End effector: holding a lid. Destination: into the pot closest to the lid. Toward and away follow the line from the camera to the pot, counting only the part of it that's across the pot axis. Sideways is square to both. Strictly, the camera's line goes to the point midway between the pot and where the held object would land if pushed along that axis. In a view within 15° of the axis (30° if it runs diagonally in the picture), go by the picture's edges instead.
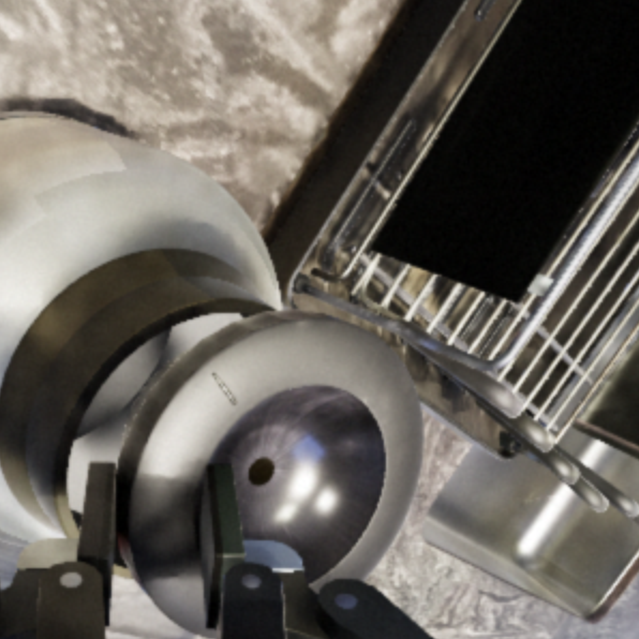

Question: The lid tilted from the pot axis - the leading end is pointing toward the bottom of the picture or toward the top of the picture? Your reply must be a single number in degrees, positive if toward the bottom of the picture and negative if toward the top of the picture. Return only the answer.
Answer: 3
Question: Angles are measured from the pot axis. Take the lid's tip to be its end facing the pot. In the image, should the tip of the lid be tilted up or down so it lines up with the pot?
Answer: up
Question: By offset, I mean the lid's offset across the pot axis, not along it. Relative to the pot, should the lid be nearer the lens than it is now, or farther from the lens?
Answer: Farther
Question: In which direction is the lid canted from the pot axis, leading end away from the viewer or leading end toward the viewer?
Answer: Away
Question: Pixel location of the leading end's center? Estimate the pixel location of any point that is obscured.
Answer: (217, 441)
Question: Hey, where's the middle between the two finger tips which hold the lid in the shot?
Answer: (158, 492)
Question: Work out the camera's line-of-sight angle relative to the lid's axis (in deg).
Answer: 36
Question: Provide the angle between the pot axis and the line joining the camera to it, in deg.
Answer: 44
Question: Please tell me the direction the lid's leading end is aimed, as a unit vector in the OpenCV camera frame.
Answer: [-0.44, -0.33, 0.84]
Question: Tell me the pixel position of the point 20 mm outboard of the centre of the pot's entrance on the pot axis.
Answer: (236, 482)
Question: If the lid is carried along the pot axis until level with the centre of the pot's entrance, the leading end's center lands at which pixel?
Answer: (204, 430)
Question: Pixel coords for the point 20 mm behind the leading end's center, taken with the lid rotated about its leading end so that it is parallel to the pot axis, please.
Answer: (255, 472)
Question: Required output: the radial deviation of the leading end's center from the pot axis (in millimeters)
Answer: 8
